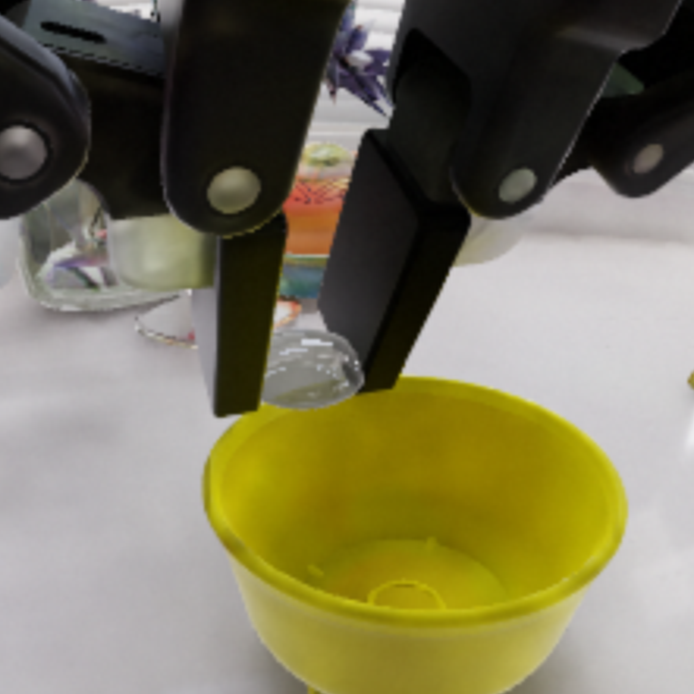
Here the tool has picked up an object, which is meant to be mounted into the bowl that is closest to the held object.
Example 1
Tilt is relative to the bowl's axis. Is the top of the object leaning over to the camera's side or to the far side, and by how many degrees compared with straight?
To the camera's side, 3 degrees.

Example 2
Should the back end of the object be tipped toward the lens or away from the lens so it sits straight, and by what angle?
Away from the lens, 3°

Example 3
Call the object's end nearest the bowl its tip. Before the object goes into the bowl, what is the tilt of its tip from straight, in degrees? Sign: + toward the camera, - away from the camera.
-3°

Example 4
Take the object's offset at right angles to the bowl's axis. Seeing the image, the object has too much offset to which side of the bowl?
The left

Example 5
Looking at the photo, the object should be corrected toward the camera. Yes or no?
Yes
